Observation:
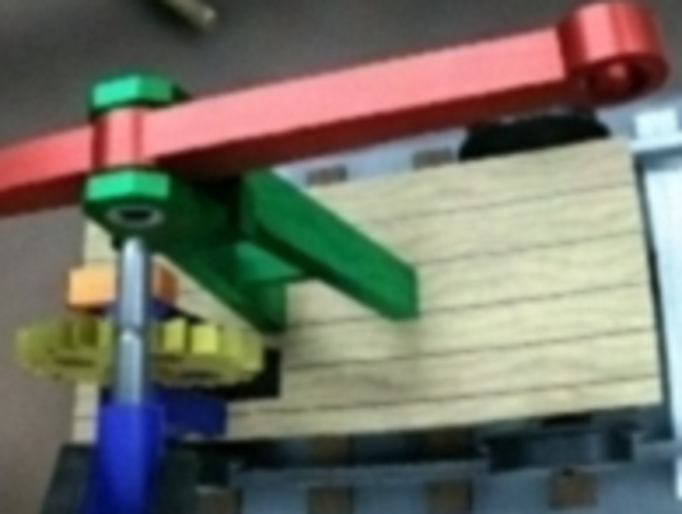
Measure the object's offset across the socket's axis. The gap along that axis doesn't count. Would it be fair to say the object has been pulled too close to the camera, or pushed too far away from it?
pulled
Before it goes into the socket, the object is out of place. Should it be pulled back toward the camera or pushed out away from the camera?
Pushed out
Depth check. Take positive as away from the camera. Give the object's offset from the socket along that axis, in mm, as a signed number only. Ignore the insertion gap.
-8.5
